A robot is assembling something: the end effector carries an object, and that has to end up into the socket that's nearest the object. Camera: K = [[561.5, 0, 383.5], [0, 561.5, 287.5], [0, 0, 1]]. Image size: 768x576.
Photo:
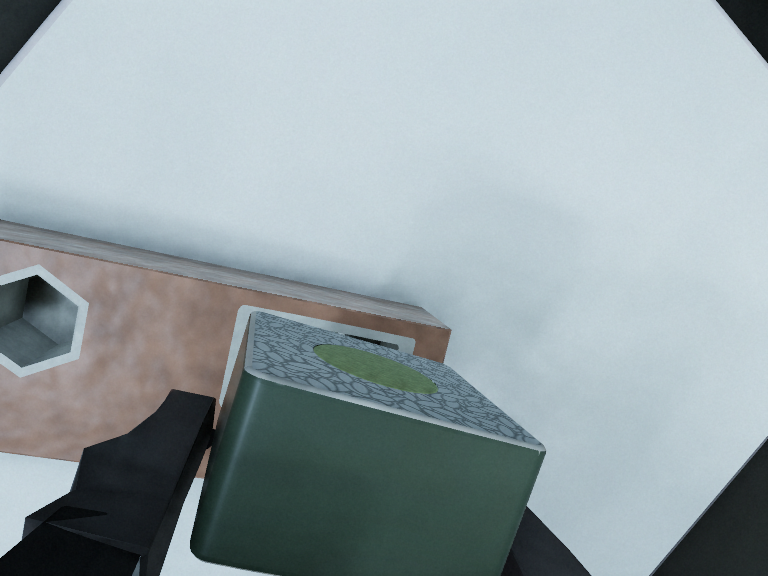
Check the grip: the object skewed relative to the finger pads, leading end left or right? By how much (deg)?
1° right

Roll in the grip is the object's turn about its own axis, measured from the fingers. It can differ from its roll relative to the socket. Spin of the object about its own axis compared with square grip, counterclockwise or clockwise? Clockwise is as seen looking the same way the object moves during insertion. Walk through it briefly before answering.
Across its leading end, its midline runs from (234,364) to (431,414)
Square in the fingers, that would run from (233,368) to (432,410)
So it's rolled about 2° clockwise
So: Clockwise

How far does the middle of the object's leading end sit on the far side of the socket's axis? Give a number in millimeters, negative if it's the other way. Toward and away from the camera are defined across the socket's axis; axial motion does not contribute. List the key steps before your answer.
Leading end at (337,390), socket at (319,372)
Gap along the axis ≈ 47.1 mm
Pushed straight in, it lands at (319,330)
Its miss has a component of 40.3 px to the near side
Scale that way ≈ 3.72 px/mm
Offset = 40.3 / 3.72 = 10.8 mm
So: -10.8

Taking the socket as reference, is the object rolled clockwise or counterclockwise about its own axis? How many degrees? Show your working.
Across its leading end, its midline runs from (234,364) to (431,414)
Matched to the socket, that would run from (232,373) to (433,406)
So it's rolled about 5° clockwise
So: 5° clockwise
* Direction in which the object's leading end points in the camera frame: [-0.18, -0.16, 0.97]
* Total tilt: 1°
